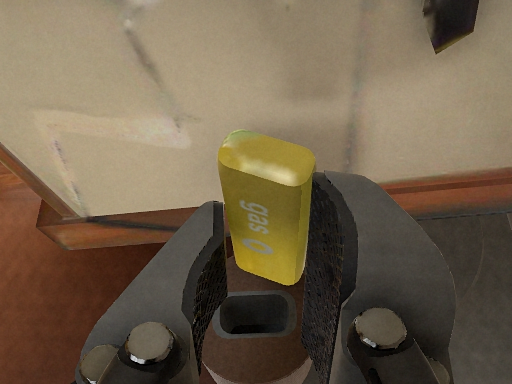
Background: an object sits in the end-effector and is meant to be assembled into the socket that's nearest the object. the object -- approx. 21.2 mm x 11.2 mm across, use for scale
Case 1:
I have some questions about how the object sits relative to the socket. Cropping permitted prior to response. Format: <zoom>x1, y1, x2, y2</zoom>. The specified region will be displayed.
<zoom>80, 74, 390, 384</zoom>
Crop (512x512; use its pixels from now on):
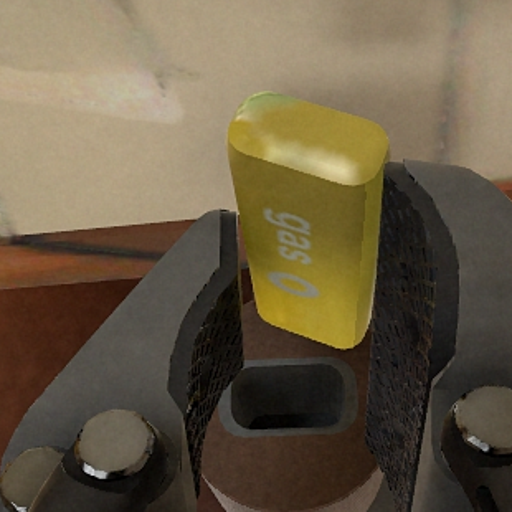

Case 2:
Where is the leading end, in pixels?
(313, 314)

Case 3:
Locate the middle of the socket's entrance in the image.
(287, 396)

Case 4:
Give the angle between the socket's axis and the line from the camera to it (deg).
16.3

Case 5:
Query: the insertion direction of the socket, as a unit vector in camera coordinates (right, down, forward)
[0.04, 0.50, 0.87]

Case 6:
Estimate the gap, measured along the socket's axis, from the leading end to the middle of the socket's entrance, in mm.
13.6

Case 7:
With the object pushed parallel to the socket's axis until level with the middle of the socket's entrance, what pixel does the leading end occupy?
(315, 338)

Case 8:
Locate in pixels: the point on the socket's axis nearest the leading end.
(284, 375)

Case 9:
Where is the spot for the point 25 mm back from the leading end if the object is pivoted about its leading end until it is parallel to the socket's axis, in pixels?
(311, 257)

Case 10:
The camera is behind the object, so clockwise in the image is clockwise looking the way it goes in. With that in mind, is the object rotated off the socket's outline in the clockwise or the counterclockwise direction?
It's rotated off in the clockwise direction.

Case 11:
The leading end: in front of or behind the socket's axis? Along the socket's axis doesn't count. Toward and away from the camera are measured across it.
Behind

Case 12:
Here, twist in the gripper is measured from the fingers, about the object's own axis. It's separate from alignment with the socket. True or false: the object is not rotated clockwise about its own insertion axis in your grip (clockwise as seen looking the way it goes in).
False

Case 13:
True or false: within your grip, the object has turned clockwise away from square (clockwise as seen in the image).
True

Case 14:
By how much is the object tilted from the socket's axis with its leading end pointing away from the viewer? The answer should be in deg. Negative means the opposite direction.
-0.1
